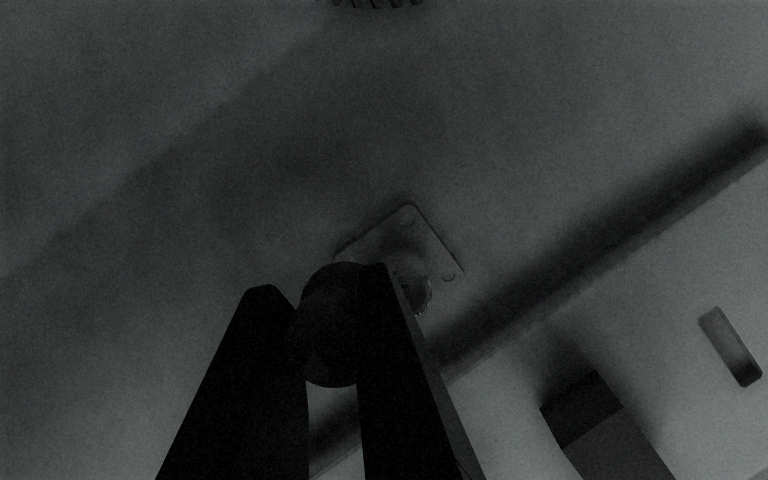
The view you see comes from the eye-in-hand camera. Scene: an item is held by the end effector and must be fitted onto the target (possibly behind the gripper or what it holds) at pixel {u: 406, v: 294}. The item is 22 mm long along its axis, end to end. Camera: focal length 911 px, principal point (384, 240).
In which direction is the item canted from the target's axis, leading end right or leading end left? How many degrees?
Right, 14°

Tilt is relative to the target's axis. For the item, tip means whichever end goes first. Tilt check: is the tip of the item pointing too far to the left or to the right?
right

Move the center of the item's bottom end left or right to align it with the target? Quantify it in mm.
Right, 9.3 mm

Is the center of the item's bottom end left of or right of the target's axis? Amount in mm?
Left, 9.3 mm

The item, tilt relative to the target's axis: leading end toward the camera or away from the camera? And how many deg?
Toward, 6°

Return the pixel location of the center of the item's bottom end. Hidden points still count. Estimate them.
(349, 303)

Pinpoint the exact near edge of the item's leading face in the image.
(339, 260)

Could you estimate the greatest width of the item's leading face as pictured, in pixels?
93 px

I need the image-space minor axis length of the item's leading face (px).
82 px

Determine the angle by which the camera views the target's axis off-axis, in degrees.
18°

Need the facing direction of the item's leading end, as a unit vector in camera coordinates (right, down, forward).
[0.17, -0.37, 0.92]

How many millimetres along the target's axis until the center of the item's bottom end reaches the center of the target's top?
2.4 mm

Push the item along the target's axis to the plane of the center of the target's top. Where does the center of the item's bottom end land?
(348, 298)
